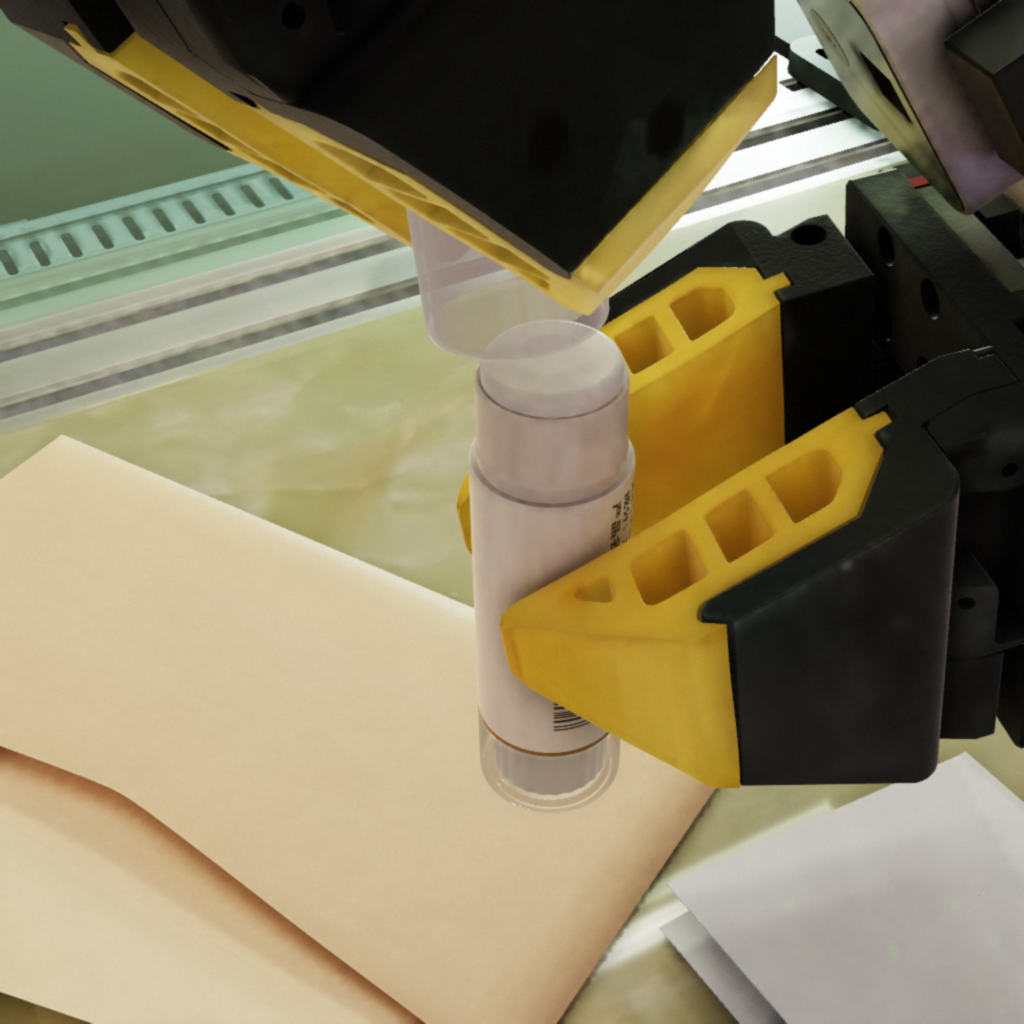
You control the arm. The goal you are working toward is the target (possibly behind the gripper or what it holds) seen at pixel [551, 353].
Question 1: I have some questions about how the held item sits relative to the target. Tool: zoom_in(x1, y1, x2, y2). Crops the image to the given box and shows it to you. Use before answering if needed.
zoom_in(330, 140, 690, 500)
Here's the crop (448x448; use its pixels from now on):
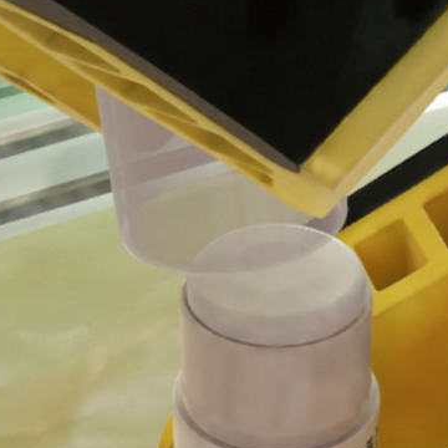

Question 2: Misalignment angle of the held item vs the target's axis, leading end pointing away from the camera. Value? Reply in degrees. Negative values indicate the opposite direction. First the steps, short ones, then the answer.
If it were straight, the held item would be seen about 57° from end-on
It's seen about 63° from end-on
Its upper end leans 63 - 57 = 6° away from the camera, so its leading end points towards the camera
Answer: -6

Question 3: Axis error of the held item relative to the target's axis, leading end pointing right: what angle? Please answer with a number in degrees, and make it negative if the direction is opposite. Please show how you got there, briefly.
Leading end at [233, 222]
10 mm back along its center line: [223, 139]
If it were straight, that would be at [231, 143]
The difference has a component of 7.8 px left
At about 9.27 px/mm, that's 7.8 / 9.27 = 0.8 mm
Its upper end leans asin(0.8 / 10) = 5° that way, so its leading end points right
Answer: 5

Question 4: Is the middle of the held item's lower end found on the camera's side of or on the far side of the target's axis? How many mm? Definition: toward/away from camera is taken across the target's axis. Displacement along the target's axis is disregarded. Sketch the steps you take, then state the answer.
Leading end at [233, 222], target at [275, 265]
Gap along the axis ≈ 8.3 mm
Pushed straight on, it lands at [235, 283]
Its miss has a component of 17.6 px towards the camera
Scale that way ≈ 4.99 px/mm
Offset = 17.6 / 4.99 = 3.5 mm
Answer: camera's side, 3.5 mm

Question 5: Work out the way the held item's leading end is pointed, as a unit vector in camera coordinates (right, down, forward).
[0.11, 0.82, 0.56]
